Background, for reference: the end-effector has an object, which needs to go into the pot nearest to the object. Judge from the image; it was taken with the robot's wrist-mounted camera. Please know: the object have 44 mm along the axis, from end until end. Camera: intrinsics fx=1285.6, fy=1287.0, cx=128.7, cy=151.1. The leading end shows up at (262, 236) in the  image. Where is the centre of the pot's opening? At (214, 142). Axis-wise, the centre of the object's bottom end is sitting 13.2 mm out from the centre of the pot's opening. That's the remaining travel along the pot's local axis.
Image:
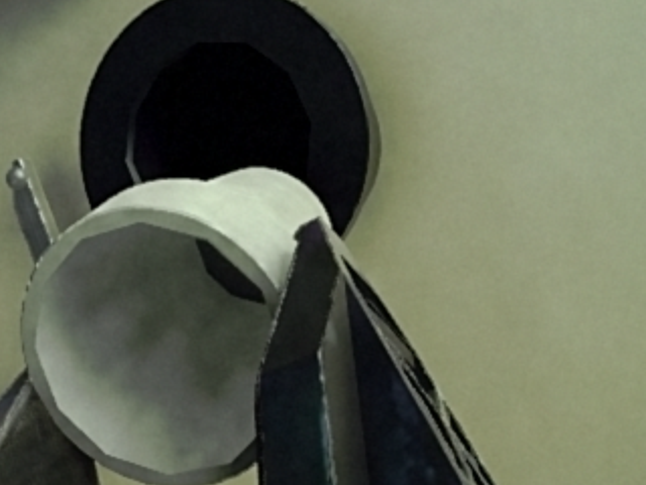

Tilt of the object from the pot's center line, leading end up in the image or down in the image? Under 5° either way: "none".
up

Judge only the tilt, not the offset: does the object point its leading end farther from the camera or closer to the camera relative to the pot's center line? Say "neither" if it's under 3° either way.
farther

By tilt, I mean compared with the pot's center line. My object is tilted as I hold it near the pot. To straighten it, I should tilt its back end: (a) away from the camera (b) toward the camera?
a
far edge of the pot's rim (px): (129, 143)

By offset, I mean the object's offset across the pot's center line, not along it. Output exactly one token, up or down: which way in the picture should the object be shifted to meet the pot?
up
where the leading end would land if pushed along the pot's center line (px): (298, 233)

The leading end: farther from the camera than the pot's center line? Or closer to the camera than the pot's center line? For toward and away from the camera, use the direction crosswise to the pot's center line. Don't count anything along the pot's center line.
closer

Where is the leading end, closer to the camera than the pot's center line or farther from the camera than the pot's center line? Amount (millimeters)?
closer, 13.9 mm
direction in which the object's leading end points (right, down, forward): [0.36, -0.22, 0.90]
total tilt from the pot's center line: 16°
